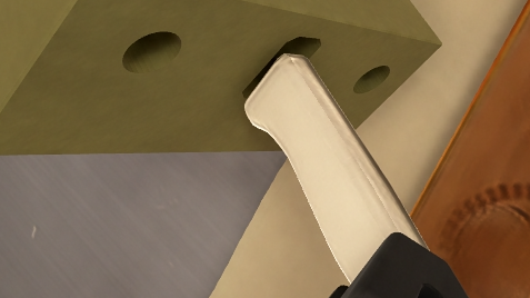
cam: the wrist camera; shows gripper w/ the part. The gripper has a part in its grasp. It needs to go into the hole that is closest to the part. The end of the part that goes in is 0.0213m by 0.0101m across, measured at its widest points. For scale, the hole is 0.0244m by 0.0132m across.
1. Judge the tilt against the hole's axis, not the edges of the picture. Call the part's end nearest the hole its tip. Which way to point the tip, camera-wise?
Toward the camera.

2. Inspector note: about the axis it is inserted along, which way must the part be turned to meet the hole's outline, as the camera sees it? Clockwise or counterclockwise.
clockwise

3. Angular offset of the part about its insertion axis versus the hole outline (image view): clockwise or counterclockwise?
counterclockwise

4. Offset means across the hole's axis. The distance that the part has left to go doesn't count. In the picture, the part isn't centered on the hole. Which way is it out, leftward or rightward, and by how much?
Leftward, 3.3 mm

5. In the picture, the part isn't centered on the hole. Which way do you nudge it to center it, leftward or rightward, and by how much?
Rightward, 3.3 mm

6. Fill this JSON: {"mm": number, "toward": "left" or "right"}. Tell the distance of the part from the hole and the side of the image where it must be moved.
{"mm": 3.3, "toward": "right"}

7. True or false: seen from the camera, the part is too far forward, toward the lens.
True
